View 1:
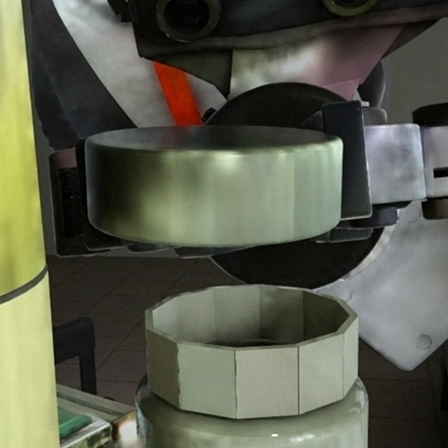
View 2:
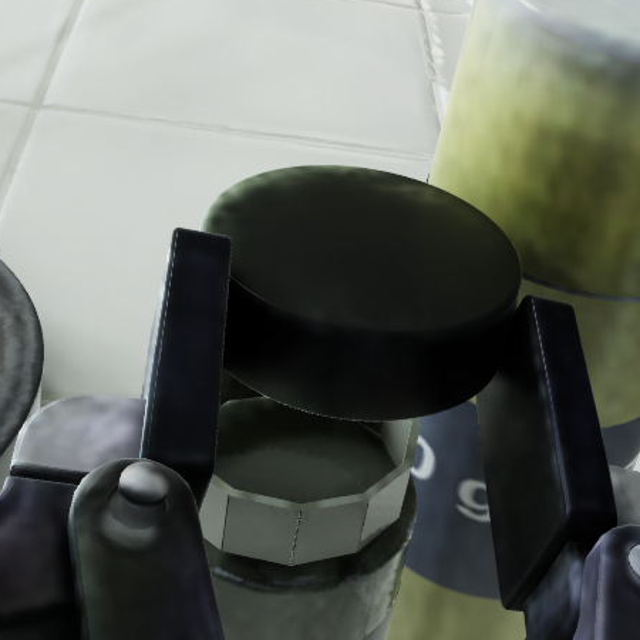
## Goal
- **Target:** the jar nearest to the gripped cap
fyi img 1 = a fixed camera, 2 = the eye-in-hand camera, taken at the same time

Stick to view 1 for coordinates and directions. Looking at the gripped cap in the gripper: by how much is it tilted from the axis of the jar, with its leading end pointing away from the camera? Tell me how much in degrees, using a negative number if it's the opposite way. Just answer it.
1.7
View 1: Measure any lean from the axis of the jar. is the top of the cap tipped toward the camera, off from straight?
yes
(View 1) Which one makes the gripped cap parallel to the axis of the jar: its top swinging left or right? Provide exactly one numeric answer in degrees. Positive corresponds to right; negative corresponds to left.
-1.2
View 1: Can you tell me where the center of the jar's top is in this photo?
[248, 312]
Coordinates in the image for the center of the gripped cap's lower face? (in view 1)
[213, 217]
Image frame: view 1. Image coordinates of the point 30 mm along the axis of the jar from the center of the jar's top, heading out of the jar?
[245, 146]
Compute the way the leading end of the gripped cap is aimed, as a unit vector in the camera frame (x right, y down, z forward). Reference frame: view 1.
[0.00, 0.97, 0.22]
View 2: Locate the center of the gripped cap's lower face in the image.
[352, 324]
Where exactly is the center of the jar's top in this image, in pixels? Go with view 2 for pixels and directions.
[296, 416]
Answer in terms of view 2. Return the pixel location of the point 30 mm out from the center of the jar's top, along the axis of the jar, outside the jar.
[324, 252]
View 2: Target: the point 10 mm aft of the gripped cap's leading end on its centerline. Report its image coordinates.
[361, 266]
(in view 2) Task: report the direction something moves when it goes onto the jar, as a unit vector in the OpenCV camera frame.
[-0.23, 0.80, 0.56]
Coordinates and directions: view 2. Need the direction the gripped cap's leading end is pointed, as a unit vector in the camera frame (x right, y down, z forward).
[-0.20, 0.81, 0.55]
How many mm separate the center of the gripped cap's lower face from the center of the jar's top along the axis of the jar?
18 mm
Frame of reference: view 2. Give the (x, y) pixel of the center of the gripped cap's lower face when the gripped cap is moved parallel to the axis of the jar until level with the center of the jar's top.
[334, 415]
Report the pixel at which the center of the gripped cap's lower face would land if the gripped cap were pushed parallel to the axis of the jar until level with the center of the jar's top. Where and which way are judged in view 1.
[216, 313]
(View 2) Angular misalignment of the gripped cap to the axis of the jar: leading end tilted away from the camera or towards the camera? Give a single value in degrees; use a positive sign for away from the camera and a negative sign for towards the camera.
-1.2
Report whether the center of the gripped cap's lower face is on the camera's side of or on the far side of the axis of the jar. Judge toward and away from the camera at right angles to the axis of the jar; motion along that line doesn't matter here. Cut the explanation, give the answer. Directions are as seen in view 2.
far side
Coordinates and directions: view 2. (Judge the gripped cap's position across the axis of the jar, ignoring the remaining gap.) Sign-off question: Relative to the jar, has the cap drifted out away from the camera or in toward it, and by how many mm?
Out away from the camera, 2 mm
